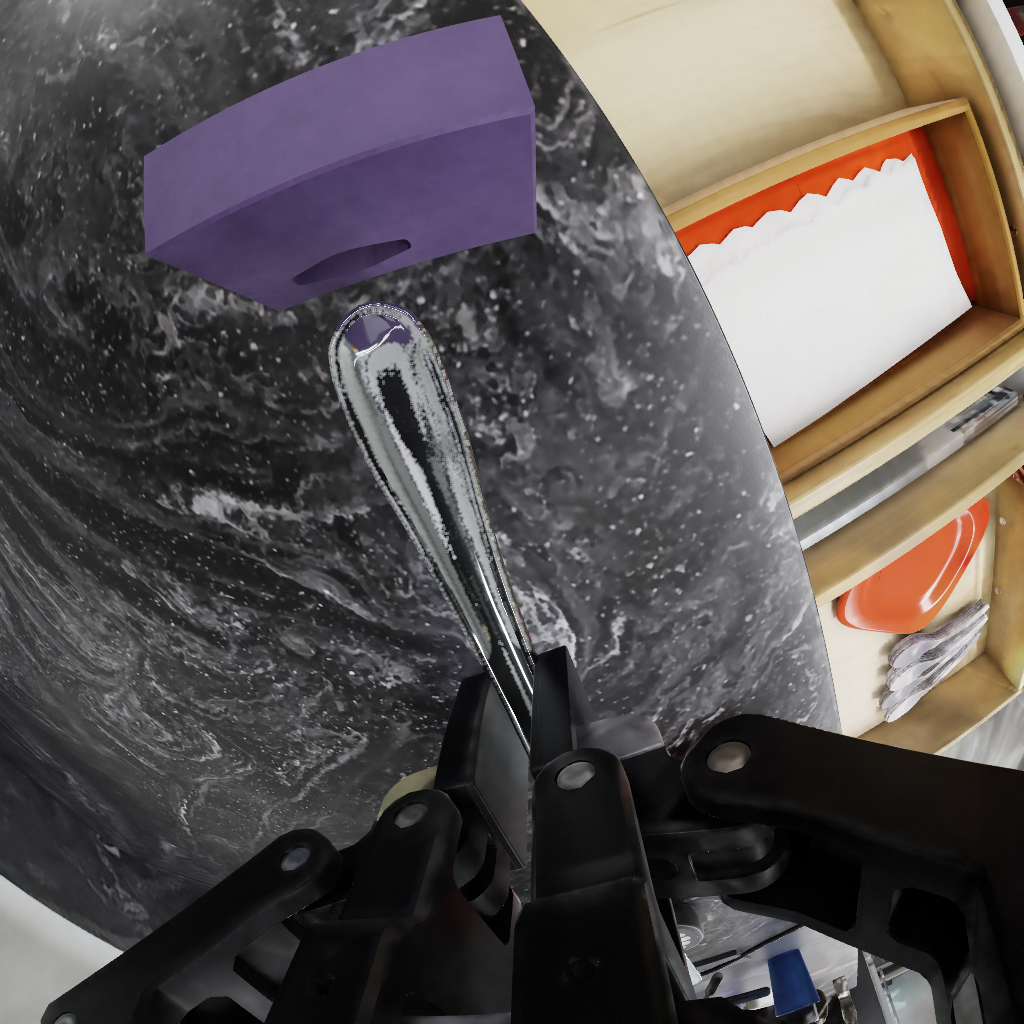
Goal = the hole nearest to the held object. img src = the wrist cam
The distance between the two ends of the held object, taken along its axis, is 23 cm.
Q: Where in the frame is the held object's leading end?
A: x=360, y=306
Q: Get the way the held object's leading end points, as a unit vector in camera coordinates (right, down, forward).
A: [-0.38, -0.91, -0.16]
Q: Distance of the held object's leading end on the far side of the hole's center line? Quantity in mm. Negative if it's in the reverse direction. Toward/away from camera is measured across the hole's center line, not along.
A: 6
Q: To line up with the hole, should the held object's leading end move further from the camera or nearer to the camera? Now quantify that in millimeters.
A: 6 mm nearer
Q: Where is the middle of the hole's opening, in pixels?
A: x=350, y=262
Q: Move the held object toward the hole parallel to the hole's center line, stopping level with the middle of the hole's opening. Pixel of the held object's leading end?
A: x=353, y=273
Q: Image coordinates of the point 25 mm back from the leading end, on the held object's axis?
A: x=409, y=429
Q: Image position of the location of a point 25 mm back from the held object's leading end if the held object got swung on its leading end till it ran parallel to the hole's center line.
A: x=389, y=435
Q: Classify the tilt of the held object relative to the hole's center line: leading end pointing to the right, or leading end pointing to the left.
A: Left
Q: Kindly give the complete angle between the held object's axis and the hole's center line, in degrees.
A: 8.7
